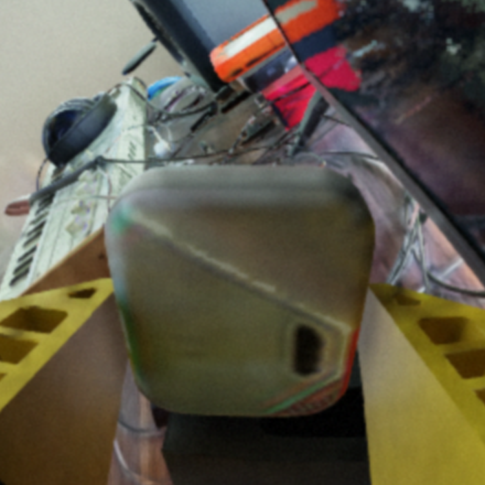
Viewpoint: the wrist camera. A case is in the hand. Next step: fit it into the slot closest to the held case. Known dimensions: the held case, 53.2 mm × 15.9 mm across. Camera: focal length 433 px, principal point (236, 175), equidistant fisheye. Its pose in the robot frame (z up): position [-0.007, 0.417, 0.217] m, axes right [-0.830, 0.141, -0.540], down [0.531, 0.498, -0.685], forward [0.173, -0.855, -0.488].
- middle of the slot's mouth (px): (356, 411)
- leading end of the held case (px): (241, 398)
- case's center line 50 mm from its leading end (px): (239, 241)
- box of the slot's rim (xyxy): [258, 383, 450, 435]
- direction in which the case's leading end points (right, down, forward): [0.01, 0.93, 0.38]
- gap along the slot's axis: 5 mm
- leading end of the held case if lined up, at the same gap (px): (360, 403)
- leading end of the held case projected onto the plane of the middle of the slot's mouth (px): (241, 406)
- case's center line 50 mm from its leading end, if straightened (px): (245, 263)
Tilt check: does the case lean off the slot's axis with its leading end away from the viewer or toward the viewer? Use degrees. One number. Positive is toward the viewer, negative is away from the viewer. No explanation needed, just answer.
7
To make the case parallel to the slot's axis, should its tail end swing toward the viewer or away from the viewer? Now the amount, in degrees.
toward, 7°
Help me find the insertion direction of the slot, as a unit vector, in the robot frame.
[0.55, 0.00, -0.83]
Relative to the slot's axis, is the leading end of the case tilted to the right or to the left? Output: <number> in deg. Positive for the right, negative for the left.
3
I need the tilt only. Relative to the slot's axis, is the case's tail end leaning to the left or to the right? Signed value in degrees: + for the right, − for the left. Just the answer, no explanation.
-3
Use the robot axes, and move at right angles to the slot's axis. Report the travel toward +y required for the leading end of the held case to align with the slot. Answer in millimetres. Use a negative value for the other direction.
8
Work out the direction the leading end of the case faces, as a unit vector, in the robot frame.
[0.55, 0.14, -0.83]
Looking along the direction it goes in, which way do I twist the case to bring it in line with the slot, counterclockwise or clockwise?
Twist it 3° clockwise.
